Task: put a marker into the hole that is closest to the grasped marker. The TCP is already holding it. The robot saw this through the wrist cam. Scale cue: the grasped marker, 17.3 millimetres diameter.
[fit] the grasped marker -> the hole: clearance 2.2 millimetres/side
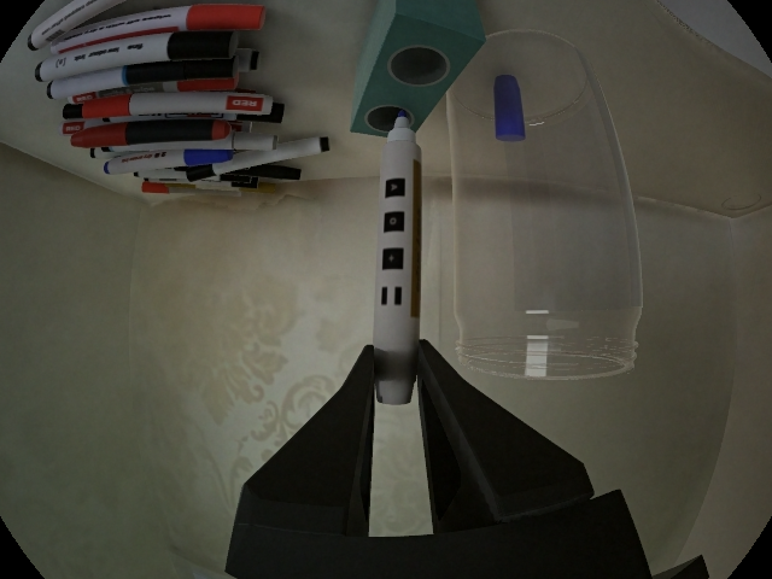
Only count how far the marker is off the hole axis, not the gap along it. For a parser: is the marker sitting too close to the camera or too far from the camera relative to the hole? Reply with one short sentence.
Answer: It is too close to the camera.

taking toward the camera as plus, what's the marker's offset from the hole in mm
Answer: +7.8 mm

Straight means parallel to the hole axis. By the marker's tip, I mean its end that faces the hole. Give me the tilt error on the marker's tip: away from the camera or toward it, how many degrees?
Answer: Away from the camera, 3°

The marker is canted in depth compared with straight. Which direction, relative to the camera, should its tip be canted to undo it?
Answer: Toward the camera

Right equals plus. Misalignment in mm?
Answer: 6.1 mm

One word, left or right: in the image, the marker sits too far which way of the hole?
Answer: right

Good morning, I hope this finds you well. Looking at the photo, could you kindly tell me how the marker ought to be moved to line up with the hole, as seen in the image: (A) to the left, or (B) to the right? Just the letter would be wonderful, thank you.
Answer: A
